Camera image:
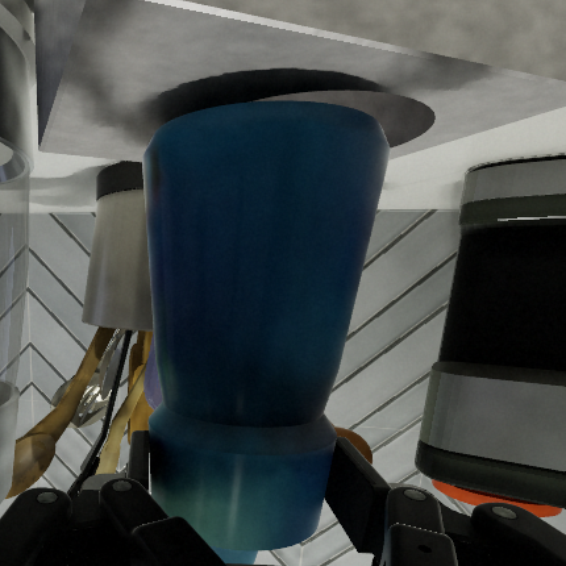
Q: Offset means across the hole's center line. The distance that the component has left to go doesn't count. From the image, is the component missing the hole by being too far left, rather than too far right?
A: Yes

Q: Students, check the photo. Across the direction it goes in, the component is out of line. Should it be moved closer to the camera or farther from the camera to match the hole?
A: Farther

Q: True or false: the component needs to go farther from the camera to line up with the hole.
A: True

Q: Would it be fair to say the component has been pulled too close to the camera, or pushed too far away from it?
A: pulled
